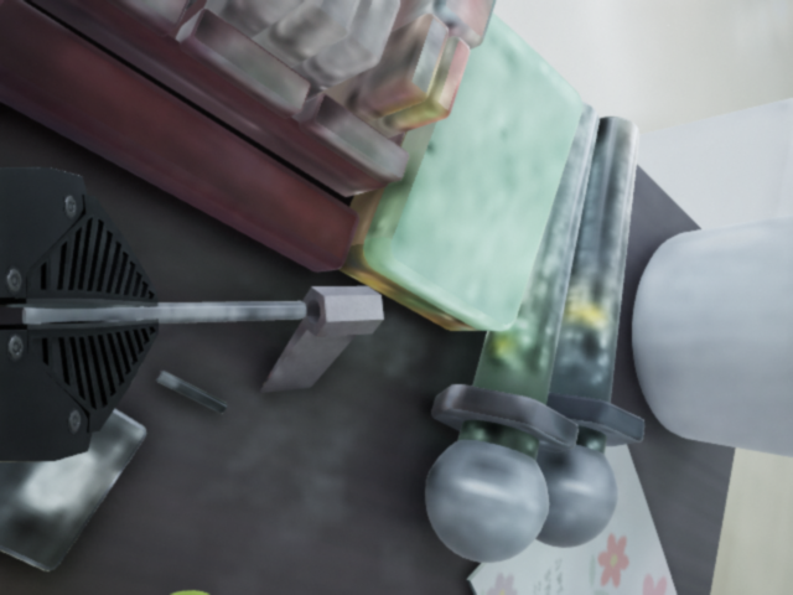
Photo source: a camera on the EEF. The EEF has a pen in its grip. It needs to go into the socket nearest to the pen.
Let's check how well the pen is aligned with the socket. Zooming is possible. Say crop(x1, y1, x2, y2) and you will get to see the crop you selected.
crop(220, 240, 350, 370)
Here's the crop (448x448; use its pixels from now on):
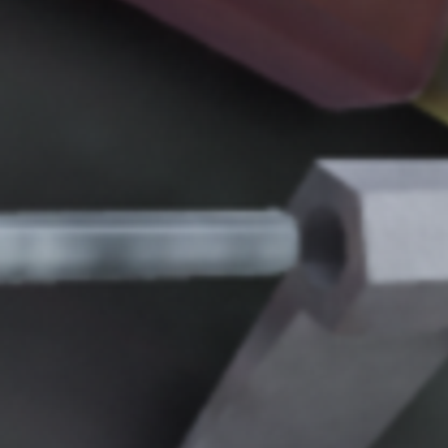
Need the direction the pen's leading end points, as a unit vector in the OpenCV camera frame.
[0.77, -0.01, 0.64]
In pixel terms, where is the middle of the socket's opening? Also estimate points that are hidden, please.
[323, 247]
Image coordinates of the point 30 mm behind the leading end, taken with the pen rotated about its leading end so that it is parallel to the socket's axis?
[15, 249]
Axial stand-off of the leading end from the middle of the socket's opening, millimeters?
3 mm
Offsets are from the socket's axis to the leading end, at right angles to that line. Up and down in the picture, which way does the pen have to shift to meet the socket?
Down
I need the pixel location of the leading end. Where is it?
[285, 241]
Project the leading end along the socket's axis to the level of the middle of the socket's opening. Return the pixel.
[306, 241]
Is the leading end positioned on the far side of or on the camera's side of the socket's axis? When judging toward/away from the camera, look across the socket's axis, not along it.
far side
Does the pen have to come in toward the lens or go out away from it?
in
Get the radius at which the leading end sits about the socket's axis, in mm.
3 mm
